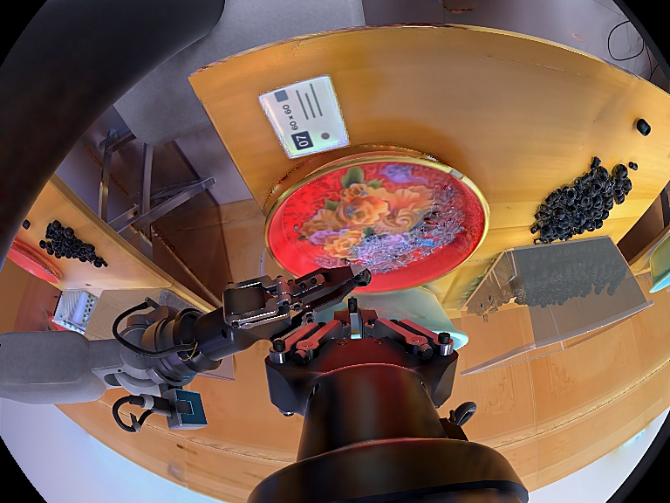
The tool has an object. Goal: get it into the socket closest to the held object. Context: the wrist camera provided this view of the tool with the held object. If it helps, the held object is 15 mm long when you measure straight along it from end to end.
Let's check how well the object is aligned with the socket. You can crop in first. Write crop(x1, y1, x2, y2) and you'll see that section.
crop(310, 250, 410, 350)
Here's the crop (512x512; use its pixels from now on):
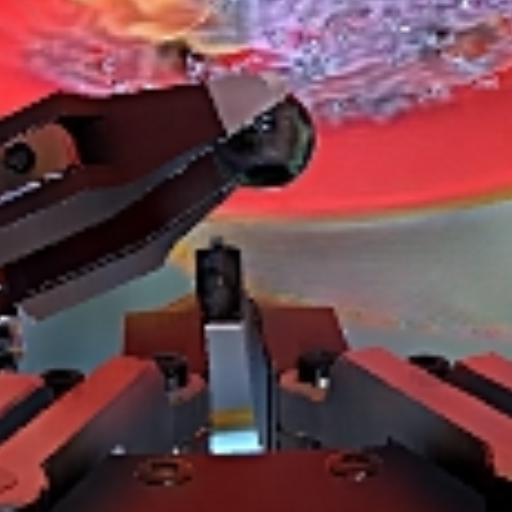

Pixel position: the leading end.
x=217, y=238

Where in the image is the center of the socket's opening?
x=265, y=175

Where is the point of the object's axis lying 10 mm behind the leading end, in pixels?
x=219, y=295

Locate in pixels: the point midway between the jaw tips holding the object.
x=219, y=299

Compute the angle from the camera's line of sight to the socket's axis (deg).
65

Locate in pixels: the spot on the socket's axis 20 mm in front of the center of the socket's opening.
x=271, y=287

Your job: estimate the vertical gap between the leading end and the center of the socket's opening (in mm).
7.1

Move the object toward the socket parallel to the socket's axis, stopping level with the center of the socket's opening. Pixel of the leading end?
x=216, y=201

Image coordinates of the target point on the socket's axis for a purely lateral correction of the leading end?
x=268, y=214

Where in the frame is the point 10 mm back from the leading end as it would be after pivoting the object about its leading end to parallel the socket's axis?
x=219, y=292

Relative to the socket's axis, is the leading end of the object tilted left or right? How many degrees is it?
0°

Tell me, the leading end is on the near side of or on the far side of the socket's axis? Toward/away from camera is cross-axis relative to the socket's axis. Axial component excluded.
far side

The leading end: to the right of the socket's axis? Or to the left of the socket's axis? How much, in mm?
8.8 mm left

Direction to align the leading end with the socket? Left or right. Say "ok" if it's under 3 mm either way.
right
